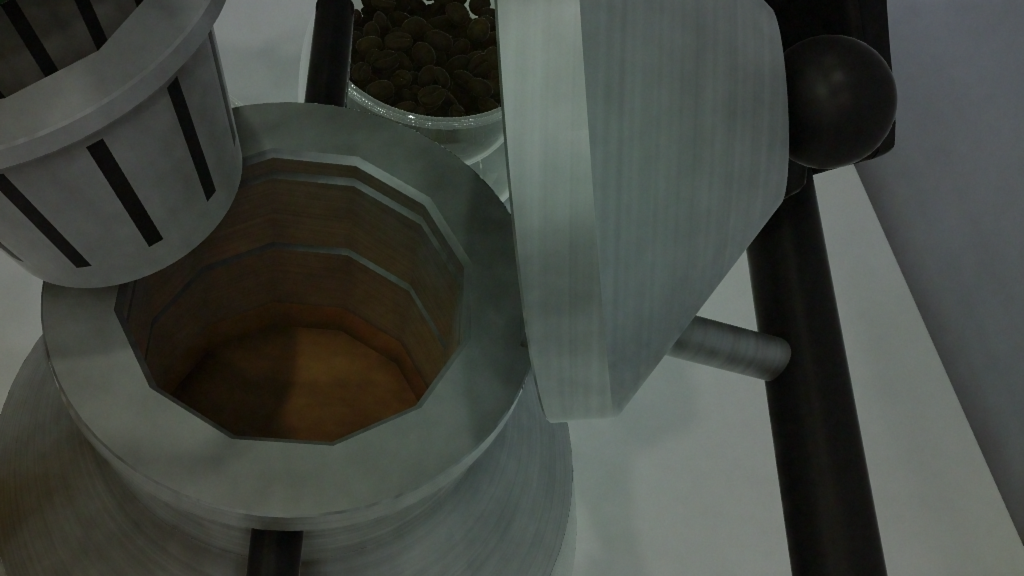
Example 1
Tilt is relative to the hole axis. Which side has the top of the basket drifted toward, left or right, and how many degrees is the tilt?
Left, 16°

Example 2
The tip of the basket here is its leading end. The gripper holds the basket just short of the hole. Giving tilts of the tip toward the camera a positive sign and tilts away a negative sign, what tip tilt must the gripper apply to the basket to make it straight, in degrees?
-4°

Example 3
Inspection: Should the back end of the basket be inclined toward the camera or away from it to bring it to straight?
The back end should be inclined 4° toward the camera.

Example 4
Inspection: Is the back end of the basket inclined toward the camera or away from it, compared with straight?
The back end is inclined 4° away from the camera.

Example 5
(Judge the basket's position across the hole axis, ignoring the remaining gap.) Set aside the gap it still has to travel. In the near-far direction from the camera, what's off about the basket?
It's too far from the camera.

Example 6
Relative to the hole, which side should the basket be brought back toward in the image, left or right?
Right
